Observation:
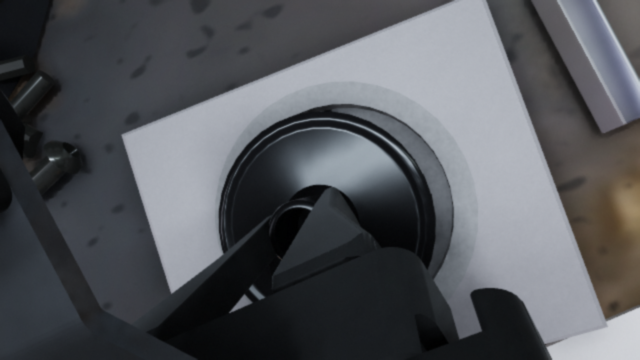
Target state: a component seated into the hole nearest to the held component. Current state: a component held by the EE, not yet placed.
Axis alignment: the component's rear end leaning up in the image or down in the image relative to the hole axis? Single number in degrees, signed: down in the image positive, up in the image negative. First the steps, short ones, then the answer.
Leading end at [323, 223]
10 mm back along its center line: [315, 226]
If it were straight, that would be at [317, 225]
The difference has a component of 1.4 px down in the image
At about 3.09 px/mm, that's 1.4 / 3.09 = 0.5 mm
Its rear end leans asin(0.5 / 10) = 3° that way, so its leading end points up in the image
Answer: 3
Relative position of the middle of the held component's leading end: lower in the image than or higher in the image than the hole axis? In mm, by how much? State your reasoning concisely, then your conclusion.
Leading end at [323, 223], hole at [340, 214]
Gap along the axis ≈ 3.4 mm
Pushed straight in, it lands at [325, 222]
Its miss has a component of 8.5 px down in the image
Scale that way ≈ 2.88 px/mm
Offset = 8.5 / 2.88 = 3.0 mm
Answer: lower, 3.0 mm
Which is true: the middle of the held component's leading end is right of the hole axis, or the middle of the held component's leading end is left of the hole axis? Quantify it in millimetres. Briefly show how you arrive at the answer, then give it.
Leading end at [323, 223], hole at [340, 214]
Gap along the axis ≈ 3.4 mm
Pushed straight in, it lands at [325, 222]
Its miss has a component of 14.9 px left
Scale that way ≈ 2.83 px/mm
Offset = 14.9 / 2.83 = 5.3 mm
Answer: left, 5.3 mm
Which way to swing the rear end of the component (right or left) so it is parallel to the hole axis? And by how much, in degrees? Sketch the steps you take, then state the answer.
Leading end at [323, 223]
10 mm back along its center line: [315, 226]
If it were straight, that would be at [317, 225]
The difference has a component of 2.3 px left
At about 3.02 px/mm, that's 2.3 / 3.02 = 0.8 mm
Its rear end leans asin(0.8 / 10) = 5° that way, so its leading end points right
Answer: right, 5°
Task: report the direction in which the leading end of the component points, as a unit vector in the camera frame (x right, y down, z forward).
[0.27, -0.04, 0.96]
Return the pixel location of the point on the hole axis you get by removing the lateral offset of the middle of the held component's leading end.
[338, 214]
